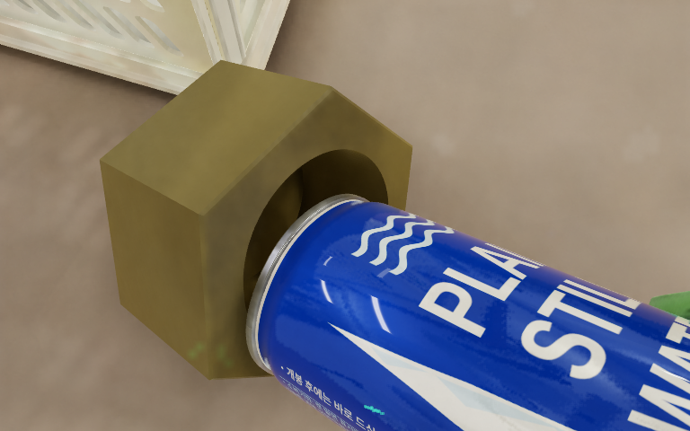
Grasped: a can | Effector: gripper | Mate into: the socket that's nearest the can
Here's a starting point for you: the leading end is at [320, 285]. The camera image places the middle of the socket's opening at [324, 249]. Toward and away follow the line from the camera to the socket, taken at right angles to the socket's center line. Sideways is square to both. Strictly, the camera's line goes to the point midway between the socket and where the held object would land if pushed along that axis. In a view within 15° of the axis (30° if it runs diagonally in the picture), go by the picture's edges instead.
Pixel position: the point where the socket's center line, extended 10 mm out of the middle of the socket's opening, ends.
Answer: [353, 263]

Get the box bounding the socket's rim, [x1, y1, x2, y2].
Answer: [243, 149, 388, 343]

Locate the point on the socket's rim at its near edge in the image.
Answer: [261, 212]

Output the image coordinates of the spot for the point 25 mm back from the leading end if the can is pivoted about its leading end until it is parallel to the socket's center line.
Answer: [396, 327]

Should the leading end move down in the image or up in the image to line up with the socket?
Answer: Up

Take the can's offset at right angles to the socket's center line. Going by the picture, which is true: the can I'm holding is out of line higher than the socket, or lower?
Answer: lower

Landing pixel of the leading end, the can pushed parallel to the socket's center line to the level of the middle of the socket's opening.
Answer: [314, 282]

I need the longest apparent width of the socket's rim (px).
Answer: 208

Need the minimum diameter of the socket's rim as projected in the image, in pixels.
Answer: 125

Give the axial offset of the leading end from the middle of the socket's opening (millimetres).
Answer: 2.2

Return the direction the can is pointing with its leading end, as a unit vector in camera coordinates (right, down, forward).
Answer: [-0.75, -0.32, 0.58]
